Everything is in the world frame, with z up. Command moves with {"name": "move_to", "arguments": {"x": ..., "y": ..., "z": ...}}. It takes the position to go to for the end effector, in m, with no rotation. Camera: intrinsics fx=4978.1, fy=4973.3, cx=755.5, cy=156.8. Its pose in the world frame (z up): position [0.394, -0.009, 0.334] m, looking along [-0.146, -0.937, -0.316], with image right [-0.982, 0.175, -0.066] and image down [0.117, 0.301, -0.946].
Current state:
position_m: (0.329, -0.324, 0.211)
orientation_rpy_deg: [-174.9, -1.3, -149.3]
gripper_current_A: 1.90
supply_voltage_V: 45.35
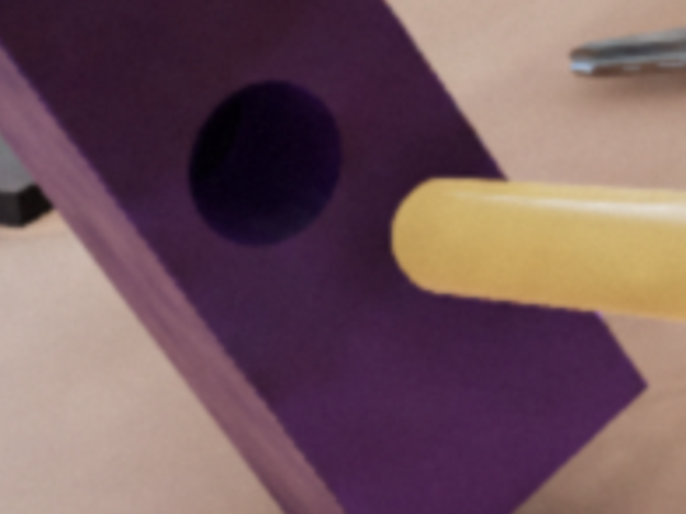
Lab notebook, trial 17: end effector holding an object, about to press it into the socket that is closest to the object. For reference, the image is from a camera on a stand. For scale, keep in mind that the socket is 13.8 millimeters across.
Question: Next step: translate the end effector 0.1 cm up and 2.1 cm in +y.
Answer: {"name": "move_to", "arguments": {"x": 0.329, "y": -0.303, "z": 0.212}}

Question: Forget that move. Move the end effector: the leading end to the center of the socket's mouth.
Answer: {"name": "move_to", "arguments": {"x": 0.341, "y": -0.337, "z": 0.214}}
